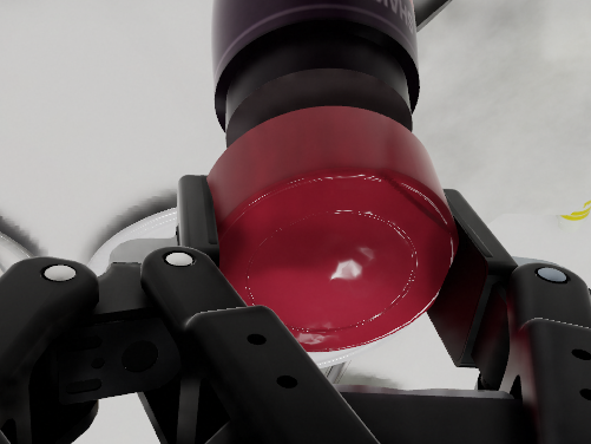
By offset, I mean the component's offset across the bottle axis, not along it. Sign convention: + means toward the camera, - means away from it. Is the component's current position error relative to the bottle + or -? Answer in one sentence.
The error is +.
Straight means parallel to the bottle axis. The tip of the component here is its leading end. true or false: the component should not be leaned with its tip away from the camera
true
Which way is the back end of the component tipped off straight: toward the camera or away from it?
The back end is tipped toward the camera.
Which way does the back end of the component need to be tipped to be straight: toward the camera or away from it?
The back end needs to be tipped away from the camera.
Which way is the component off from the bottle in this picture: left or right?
left
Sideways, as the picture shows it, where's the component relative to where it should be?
Too far left
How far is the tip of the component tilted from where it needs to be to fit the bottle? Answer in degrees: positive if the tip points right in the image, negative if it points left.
-5°
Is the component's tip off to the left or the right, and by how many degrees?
The left, 5°
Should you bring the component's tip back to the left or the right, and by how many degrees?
The right, 5°
